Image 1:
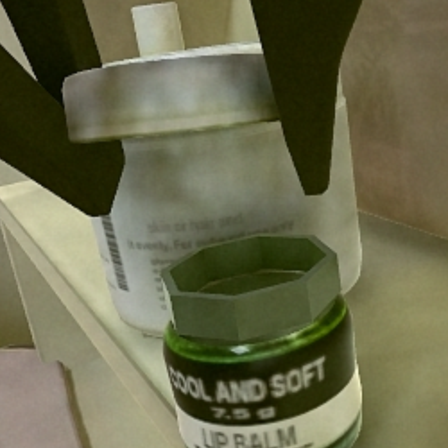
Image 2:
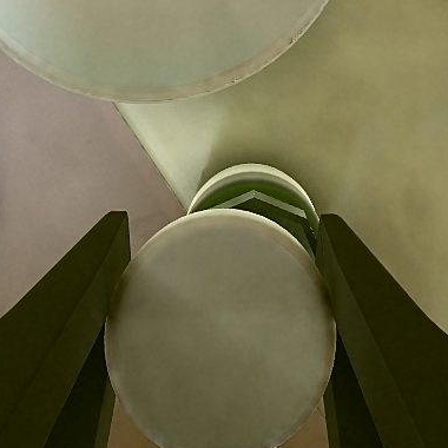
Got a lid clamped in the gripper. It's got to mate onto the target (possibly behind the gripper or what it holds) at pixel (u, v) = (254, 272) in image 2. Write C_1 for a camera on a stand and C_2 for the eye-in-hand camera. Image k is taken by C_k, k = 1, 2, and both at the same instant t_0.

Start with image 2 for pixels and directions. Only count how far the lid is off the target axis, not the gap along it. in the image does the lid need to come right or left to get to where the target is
right
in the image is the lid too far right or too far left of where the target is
too far left
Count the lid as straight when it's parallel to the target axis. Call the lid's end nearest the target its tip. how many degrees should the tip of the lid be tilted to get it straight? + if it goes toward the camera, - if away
+9°
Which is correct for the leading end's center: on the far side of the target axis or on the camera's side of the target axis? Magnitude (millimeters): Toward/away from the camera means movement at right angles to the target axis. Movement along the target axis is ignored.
0.4 mm to the camera's side
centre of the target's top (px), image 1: (247, 262)
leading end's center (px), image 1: (188, 131)
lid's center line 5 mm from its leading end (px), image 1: (183, 96)
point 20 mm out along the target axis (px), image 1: (226, 134)
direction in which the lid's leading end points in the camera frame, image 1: [0.11, 0.98, 0.14]
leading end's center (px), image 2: (222, 320)
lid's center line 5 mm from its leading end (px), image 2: (221, 329)
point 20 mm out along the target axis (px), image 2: (258, 319)
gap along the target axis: 21.1 mm
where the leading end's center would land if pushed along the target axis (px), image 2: (224, 271)
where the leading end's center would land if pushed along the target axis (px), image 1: (212, 265)
